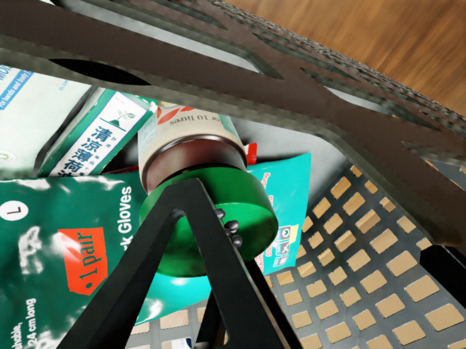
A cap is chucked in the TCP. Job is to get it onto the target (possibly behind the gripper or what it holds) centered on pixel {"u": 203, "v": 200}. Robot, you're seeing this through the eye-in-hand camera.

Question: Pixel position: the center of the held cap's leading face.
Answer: (206, 212)
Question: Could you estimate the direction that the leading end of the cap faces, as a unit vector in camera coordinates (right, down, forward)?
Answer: [-0.25, -0.71, 0.66]
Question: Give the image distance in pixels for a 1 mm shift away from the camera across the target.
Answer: 1.1
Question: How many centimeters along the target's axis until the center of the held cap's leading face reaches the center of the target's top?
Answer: 1.06 cm
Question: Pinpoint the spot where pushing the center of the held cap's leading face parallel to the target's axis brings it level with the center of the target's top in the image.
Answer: (202, 197)
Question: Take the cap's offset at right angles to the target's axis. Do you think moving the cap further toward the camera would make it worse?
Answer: Yes
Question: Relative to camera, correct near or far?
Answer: Far
